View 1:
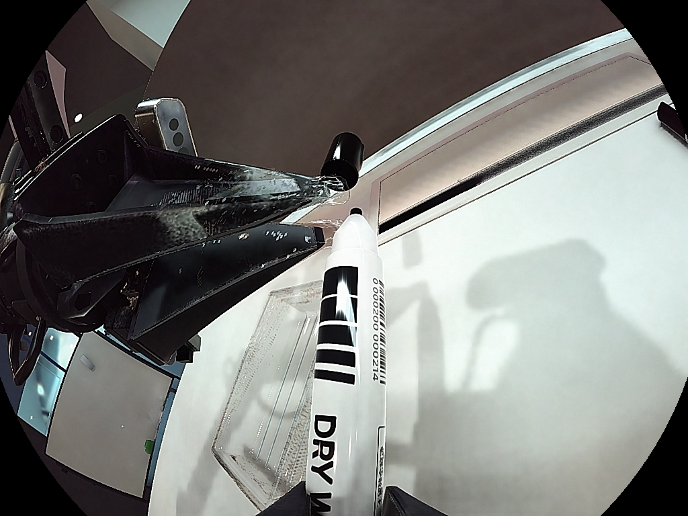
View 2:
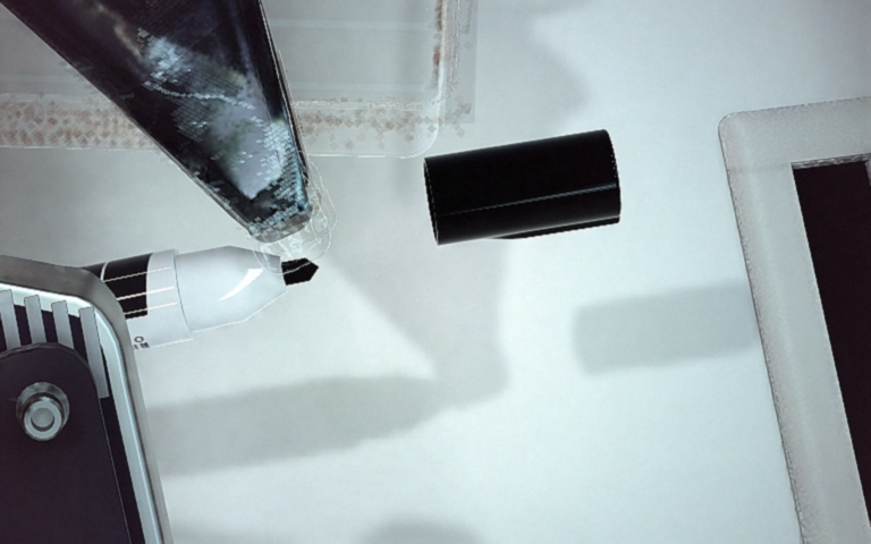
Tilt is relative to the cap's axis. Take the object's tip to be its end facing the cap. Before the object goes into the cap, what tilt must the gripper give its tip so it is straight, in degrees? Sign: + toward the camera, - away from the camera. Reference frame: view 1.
-4.5°

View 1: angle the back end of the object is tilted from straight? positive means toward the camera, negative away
-4.5°

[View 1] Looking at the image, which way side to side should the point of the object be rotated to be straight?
Right

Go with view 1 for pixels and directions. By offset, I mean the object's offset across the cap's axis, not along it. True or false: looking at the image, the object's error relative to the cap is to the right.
True

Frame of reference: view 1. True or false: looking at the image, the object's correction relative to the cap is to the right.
False

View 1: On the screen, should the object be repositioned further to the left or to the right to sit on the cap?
It should be repositioned further to the left.
